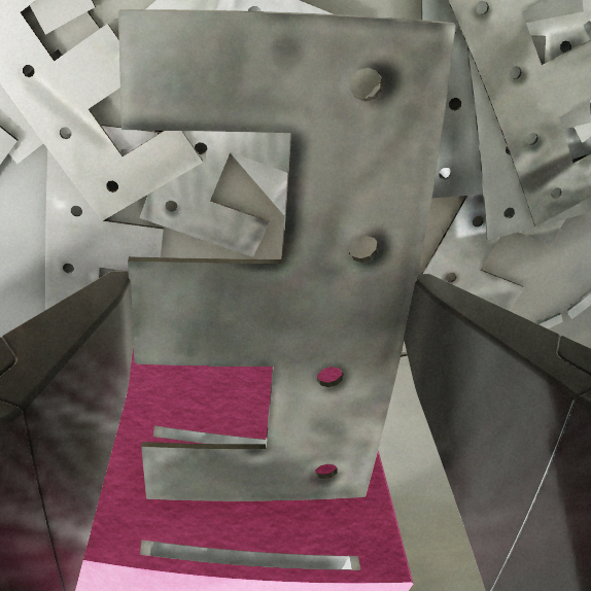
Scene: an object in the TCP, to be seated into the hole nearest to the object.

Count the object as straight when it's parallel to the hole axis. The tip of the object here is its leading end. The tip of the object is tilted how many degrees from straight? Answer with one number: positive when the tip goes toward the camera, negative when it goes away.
-3.7°
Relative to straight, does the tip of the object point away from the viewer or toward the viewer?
away
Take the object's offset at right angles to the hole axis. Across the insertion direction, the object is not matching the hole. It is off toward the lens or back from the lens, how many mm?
Toward the lens, 2.8 mm.
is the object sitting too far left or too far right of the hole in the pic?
too far left
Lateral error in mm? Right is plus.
-4.2 mm
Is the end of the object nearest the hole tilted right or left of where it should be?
right
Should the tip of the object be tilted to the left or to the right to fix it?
The tip should be tilted to the left.
